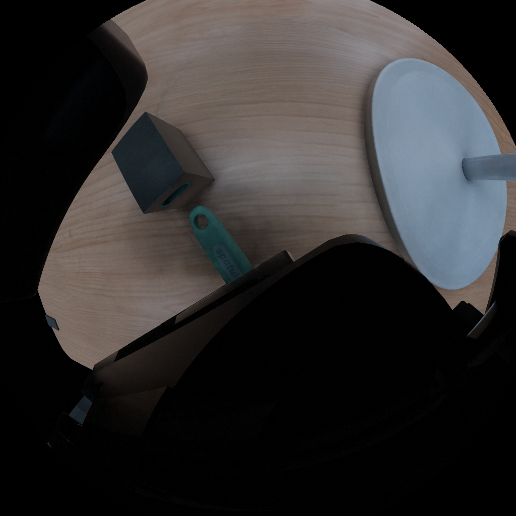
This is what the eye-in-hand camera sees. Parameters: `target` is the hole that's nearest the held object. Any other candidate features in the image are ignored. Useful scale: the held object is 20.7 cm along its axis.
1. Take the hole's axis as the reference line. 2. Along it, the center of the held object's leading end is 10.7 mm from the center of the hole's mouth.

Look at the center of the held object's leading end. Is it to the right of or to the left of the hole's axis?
Right

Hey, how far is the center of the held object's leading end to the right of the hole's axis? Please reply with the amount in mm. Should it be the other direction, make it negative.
4.5

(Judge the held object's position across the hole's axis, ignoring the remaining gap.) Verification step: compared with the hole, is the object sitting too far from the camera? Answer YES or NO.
YES

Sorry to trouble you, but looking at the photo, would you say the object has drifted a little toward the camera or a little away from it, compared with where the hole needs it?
away

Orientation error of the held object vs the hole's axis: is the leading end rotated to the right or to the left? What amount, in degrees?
1° right

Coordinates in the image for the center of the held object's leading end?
(194,208)

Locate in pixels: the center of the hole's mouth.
(174,194)

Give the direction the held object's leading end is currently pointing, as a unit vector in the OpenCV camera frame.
[-0.54, -0.82, -0.18]

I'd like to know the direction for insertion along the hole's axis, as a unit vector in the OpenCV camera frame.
[-0.55, -0.81, -0.18]

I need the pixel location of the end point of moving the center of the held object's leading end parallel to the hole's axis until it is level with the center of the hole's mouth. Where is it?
(183,192)

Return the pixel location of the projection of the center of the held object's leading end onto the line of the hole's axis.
(185,211)

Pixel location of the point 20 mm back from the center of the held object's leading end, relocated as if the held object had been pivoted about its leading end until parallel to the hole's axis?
(215,239)
